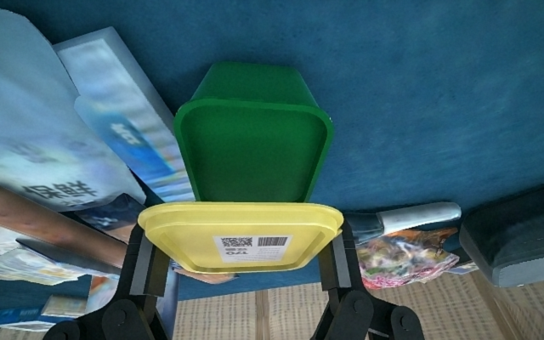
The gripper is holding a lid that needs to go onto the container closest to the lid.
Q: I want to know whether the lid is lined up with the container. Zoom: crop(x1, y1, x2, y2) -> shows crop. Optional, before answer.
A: crop(110, 20, 430, 340)
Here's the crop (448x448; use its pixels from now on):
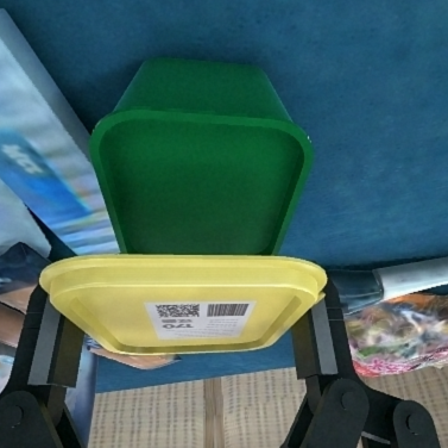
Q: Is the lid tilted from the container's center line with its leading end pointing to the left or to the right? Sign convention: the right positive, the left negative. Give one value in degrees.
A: -1
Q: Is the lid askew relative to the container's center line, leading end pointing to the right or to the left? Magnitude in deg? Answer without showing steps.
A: Left, 1 deg
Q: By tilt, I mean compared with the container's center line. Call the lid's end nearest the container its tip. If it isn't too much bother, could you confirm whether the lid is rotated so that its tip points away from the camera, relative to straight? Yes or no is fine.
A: No
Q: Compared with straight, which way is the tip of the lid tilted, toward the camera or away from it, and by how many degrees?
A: Toward the camera, 8°
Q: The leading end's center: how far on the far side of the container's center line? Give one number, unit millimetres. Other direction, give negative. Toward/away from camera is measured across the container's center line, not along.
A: +9.7
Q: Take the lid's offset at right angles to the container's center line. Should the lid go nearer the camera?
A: Yes
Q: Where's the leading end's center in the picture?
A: (192, 312)
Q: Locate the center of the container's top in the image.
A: (202, 214)
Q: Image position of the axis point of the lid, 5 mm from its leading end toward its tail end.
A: (191, 327)
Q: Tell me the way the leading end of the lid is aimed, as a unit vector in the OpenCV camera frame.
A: [-0.04, -0.85, 0.52]
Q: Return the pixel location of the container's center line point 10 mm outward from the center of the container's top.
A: (202, 235)
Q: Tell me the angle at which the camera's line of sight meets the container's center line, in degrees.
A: 51 deg
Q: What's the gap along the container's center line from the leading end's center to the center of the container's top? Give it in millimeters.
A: 36.1 mm
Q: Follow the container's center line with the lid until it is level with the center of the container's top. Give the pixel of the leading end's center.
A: (194, 228)
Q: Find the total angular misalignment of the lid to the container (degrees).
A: 8 deg
